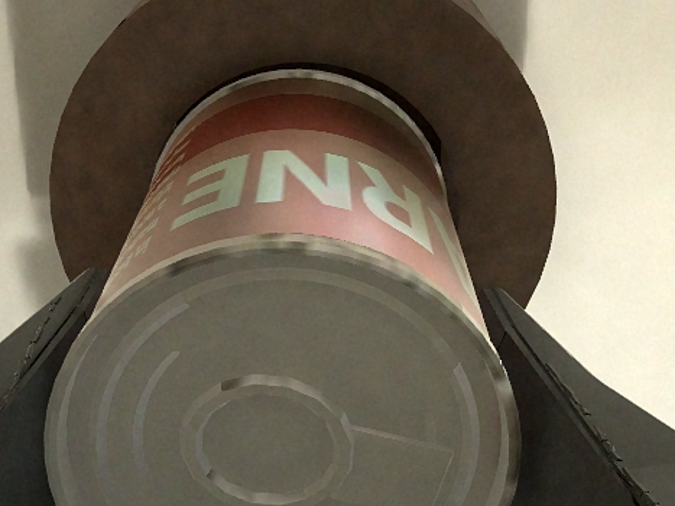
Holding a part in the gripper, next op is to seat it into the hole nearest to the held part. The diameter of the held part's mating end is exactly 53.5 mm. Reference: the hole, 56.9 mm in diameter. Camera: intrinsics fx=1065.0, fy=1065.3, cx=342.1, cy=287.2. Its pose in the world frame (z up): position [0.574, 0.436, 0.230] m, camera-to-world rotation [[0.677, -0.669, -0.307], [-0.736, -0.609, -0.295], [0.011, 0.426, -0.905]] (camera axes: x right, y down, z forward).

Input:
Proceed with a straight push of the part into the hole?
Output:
Yes. It's lined up and straight, so push it straight in.

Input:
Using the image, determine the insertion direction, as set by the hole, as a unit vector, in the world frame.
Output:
[0.00, 0.00, -1.00]

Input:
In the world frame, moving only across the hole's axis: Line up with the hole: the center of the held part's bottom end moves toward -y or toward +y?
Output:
-y

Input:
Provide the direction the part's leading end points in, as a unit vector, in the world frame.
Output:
[-0.02, -0.01, -1.00]

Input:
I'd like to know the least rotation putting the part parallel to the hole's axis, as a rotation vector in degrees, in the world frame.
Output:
[0, -1, 0]
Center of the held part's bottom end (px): (299, 216)
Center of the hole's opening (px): (304, 216)
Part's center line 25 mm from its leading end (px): (296, 270)
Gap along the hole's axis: 2.1 mm
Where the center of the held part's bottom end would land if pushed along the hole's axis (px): (299, 212)
